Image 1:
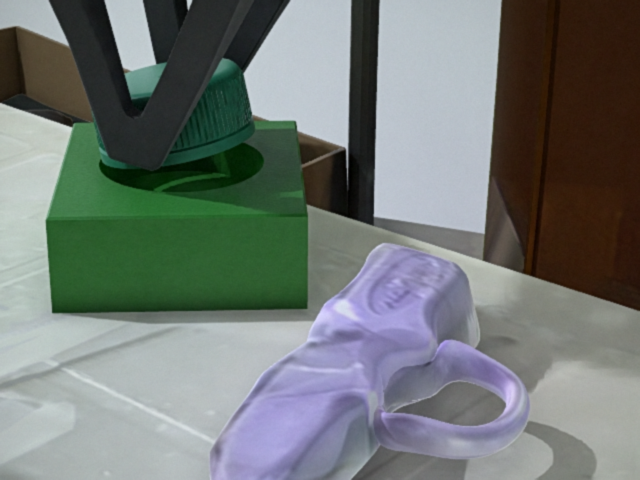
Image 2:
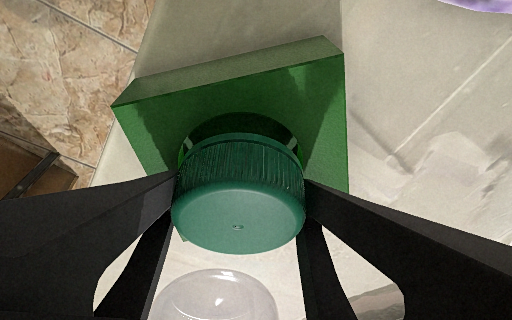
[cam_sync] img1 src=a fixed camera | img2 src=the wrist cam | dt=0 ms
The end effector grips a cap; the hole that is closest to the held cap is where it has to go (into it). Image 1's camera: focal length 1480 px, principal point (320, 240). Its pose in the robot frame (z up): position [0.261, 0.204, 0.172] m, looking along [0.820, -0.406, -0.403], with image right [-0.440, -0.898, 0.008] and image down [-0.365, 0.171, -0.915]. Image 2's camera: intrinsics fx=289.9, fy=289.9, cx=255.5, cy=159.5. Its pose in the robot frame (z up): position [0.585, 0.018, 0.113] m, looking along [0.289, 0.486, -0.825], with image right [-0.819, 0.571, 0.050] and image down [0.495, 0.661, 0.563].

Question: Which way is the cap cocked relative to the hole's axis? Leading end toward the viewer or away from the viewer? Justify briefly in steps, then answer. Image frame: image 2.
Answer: If it were straight, the cap would be seen about 38° from end-on
It's seen about 49° from end-on
Its tail end leans 49 - 38 = 11° away from the viewer, so its leading end points toward the viewer
Final answer: Toward

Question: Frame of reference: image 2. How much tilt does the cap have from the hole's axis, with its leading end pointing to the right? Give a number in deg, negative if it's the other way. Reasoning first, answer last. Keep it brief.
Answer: Leading end at (241, 179)
10 mm back along its center line: (240, 202)
If it were straight, that would be at (241, 198)
The difference has a component of 1.4 px to the left
At about 3.07 px/mm, that's 1.4 / 3.07 = 0.5 mm
Its tail end leans asin(0.5 / 10) = 3° that way, so its leading end points to the right
Final answer: +3

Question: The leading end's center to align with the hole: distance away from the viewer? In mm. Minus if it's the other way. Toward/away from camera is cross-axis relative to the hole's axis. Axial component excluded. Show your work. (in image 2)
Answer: Image 2: leading end at (241, 179), hole at (241, 168)
Image 1: leading end at (178, 143), hole at (181, 161)
Let g be the gap along the axis, d the offset away from image 2's camera, and s the offset to the right in image 2
s ≈ 0.0 mm
In image 2 it looks 3.7 mm out along the axis: 0.59 g + 0.81 d = 3.7
In image 1 it looks 5.1 mm out along the axis: 0.94 g + 0.09 d - 0.34 s = 5.1
Solving: g = 5.4 mm, d = 0.7 mm
Final answer: -0.7

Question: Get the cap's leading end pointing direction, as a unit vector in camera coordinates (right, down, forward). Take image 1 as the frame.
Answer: [0.18, 0.93, 0.32]

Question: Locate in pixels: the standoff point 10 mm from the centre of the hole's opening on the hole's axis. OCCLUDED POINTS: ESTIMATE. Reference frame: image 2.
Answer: (241, 186)

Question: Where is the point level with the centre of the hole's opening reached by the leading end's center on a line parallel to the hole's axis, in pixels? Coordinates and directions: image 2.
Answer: (241, 170)

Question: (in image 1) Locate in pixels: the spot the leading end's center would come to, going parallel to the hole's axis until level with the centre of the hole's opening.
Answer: (179, 161)

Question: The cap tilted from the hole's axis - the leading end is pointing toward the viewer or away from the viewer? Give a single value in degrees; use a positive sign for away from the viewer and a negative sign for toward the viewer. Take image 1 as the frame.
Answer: -6

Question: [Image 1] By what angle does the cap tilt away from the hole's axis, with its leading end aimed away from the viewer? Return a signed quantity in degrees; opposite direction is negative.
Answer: -6
